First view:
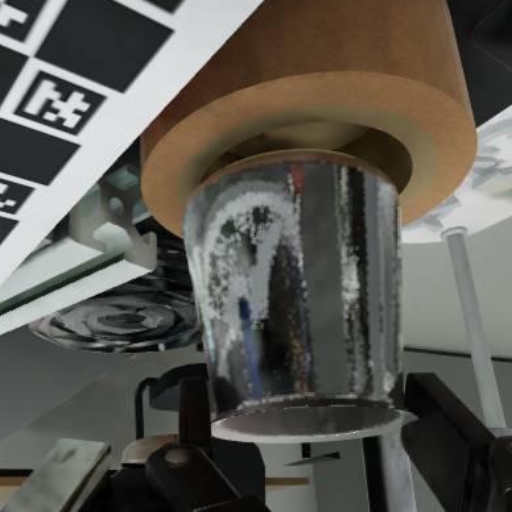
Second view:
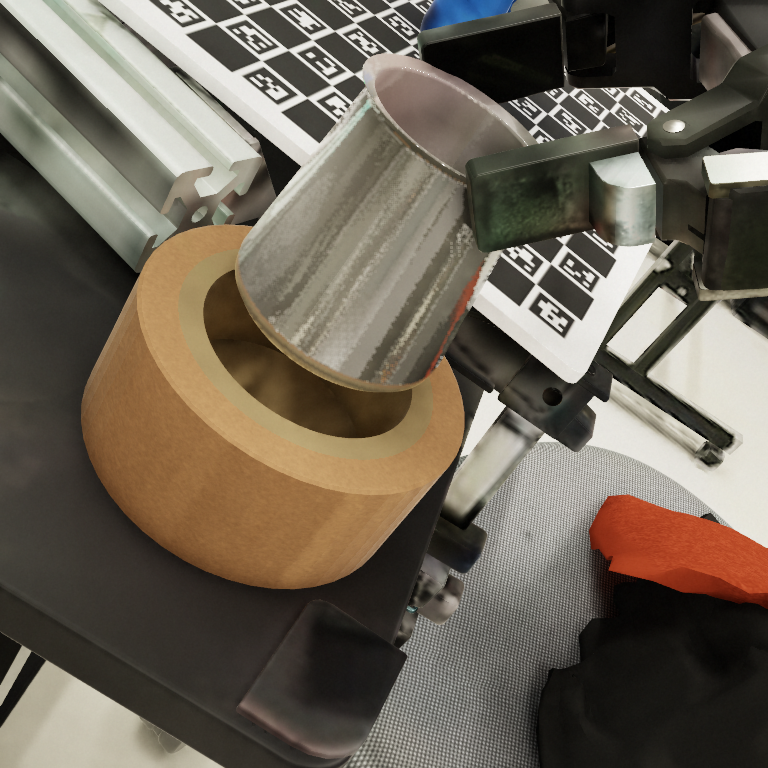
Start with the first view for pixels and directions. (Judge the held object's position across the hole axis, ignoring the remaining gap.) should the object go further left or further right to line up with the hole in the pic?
further right

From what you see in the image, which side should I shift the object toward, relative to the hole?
The right

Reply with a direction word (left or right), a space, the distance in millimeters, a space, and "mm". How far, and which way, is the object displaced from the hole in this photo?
left 5.3 mm

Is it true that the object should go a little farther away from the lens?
Yes

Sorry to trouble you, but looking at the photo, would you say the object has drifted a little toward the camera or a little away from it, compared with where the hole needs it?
toward

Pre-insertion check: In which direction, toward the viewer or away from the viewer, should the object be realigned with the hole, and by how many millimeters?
Away from the viewer, 4.6 mm
